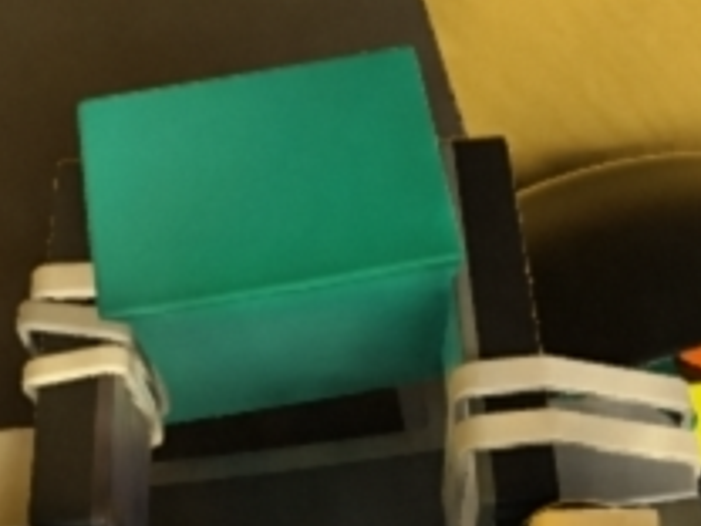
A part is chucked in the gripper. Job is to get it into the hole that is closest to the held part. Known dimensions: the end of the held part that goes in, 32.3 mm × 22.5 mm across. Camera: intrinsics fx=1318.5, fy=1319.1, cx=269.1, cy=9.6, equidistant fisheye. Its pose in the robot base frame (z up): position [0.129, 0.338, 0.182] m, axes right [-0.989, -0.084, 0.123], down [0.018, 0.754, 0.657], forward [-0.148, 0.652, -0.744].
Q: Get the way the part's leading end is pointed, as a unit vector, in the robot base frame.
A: [-0.19, 0.95, -0.25]
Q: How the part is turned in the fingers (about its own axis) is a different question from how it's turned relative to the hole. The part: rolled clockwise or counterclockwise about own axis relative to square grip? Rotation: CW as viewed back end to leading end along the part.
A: counterclockwise
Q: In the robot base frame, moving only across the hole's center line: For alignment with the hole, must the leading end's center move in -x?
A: no
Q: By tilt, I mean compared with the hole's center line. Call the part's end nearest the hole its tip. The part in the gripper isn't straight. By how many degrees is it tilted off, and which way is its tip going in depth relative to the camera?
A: 15°, tip away from the camera
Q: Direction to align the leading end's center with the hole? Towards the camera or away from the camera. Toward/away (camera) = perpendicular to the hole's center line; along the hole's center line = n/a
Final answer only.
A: towards
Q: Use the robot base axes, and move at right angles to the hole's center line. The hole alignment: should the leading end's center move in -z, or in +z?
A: +z
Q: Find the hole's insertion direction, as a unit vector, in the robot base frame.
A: [-0.11, 0.99, 0.00]
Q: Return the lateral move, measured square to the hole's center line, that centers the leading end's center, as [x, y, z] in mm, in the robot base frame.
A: [2.1, 0.2, 2.1]
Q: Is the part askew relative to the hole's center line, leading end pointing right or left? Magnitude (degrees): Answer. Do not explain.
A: 3° right
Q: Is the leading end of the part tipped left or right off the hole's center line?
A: right
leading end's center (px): (286, 310)
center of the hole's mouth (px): (270, 361)
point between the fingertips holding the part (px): (285, 199)
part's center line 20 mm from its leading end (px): (272, 239)
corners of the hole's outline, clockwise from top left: (122, 296), (393, 264), (431, 427), (134, 464)
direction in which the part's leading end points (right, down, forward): [0.08, 0.55, 0.83]
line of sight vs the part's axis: 21°
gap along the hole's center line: 7 mm
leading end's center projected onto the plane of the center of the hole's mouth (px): (287, 343)
